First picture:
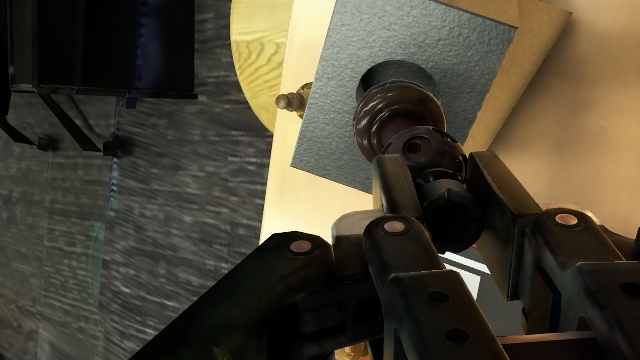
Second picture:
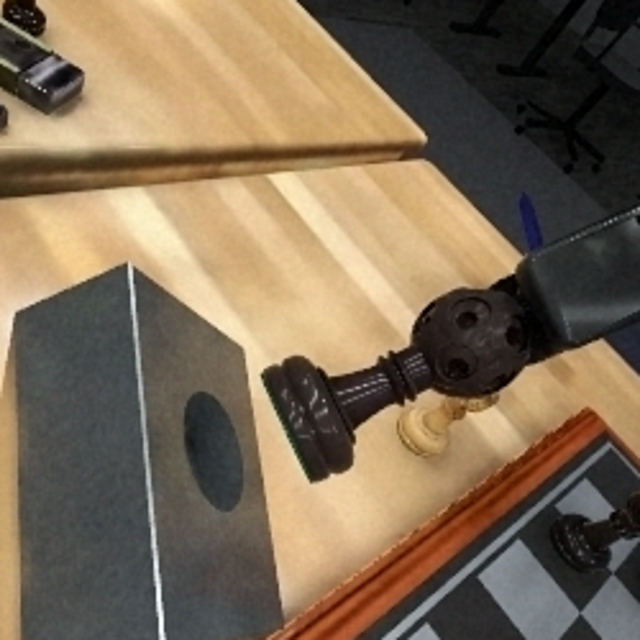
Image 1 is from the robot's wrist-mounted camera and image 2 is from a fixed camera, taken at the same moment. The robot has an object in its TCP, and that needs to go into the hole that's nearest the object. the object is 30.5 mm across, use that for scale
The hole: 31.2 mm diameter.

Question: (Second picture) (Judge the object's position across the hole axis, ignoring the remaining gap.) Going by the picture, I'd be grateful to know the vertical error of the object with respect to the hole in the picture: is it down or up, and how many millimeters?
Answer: Up, 1.2 mm
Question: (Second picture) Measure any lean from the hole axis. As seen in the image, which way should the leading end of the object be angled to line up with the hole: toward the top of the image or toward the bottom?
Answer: top
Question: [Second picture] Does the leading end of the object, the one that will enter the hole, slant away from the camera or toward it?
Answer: toward
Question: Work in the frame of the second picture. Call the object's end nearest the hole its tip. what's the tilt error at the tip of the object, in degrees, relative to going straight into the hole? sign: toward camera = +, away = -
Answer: +16°
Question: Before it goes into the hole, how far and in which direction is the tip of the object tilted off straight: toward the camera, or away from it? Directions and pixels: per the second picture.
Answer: 16° toward the camera
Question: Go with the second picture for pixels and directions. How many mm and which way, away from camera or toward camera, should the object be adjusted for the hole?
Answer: 1.6 mm toward the camera.
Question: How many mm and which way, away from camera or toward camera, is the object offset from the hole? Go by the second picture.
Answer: 1.6 mm away from the camera.
